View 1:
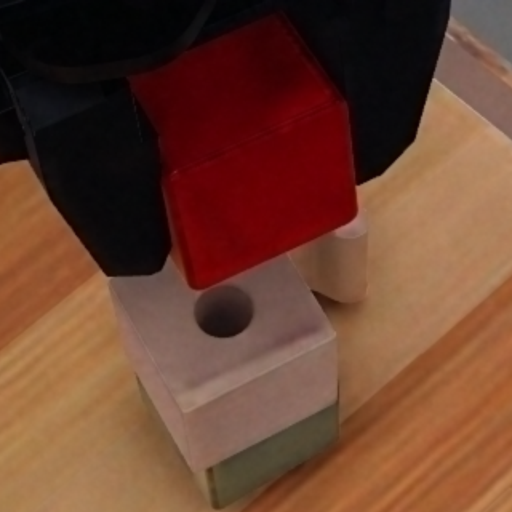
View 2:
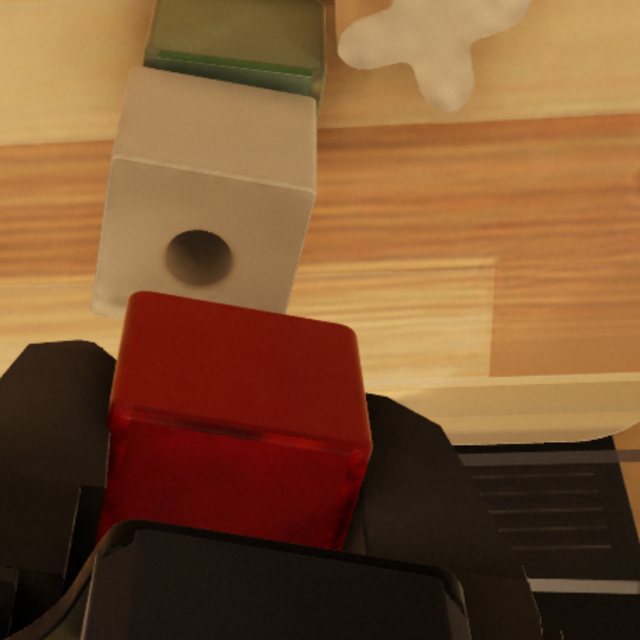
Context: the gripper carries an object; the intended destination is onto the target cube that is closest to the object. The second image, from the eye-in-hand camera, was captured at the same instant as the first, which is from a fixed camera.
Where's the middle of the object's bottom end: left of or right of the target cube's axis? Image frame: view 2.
Right
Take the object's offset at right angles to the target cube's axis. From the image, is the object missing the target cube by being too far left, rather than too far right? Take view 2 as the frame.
No
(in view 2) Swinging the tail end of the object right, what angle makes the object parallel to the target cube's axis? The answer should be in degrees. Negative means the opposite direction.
-1
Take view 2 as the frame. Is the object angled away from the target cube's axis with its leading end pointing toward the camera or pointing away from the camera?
Away
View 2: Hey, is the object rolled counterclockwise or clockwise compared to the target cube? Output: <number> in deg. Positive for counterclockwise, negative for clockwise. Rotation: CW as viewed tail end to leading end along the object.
-1
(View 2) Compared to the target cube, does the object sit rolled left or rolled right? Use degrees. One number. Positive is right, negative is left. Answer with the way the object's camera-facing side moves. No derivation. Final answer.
1
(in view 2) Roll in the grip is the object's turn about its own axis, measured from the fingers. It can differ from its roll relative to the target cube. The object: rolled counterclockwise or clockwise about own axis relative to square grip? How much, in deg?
0°
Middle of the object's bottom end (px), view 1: [235, 192]
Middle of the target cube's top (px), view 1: [221, 306]
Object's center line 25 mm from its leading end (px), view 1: [216, 88]
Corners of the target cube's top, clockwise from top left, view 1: [103, 278], [259, 203], [340, 334], [181, 414]
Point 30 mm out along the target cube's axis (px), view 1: [209, 220]
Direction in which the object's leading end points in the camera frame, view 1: [0.06, 0.54, 0.84]
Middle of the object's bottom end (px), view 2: [222, 402]
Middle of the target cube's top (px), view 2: [198, 257]
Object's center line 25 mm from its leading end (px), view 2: [219, 516]
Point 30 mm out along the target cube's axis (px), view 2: [185, 382]
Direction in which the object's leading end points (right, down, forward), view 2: [0.02, -0.53, 0.85]
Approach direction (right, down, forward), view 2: [0.05, -0.64, 0.76]
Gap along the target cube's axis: 34 mm
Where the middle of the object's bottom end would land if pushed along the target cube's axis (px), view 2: [232, 259]
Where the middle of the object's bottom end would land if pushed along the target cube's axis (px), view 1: [246, 291]
